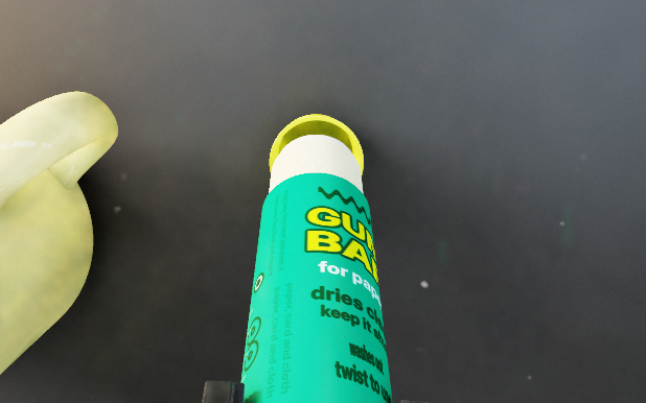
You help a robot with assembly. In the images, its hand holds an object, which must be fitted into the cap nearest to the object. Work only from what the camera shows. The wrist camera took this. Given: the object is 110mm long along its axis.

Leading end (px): [315, 167]
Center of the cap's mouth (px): [316, 162]
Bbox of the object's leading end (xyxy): [275, 133, 356, 199]
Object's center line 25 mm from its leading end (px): [315, 219]
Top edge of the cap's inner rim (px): [316, 120]
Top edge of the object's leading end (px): [316, 133]
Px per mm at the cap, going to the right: 3.1
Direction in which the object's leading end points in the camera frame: [0.05, -0.57, 0.82]
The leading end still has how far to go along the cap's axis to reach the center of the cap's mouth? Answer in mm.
Can't tell exactly from nearly end-on: roughly 0 to 14 mm. A side view would help.
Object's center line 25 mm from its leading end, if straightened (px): [316, 178]
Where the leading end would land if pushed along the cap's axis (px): [315, 164]
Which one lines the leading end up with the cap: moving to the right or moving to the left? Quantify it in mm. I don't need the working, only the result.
0.2 mm right
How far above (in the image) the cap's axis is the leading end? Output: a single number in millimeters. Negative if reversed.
-0.5
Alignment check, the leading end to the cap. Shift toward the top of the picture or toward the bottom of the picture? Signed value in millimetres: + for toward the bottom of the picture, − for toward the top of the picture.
-0.5
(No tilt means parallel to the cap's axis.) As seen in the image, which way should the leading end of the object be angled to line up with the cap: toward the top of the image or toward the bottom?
bottom
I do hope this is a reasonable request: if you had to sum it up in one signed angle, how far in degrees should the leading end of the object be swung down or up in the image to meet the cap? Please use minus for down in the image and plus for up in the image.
-28.0°
